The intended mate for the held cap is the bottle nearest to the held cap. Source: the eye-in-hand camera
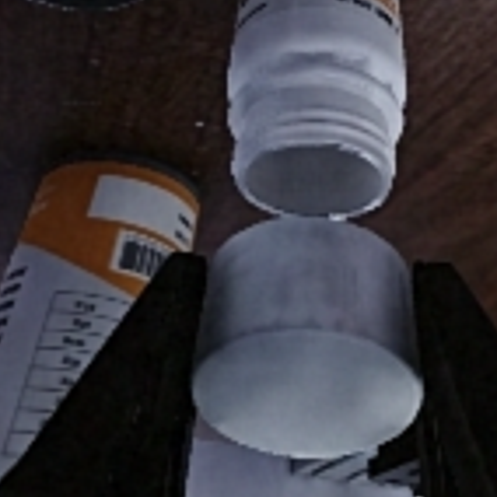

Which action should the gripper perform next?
Tilt the held cap's back end 13.4 degrees to the far side, pivoting on its leading end. Move the held cap 3.0 mm to the near side. Then slide it straight on.
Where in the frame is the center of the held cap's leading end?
(309, 285)
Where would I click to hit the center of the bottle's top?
(313, 184)
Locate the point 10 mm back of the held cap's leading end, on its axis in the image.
(306, 357)
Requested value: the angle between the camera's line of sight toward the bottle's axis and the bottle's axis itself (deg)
61.9 degrees
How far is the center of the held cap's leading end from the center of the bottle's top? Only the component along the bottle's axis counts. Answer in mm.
13.8 mm
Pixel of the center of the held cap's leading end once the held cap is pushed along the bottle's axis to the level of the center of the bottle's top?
(312, 194)
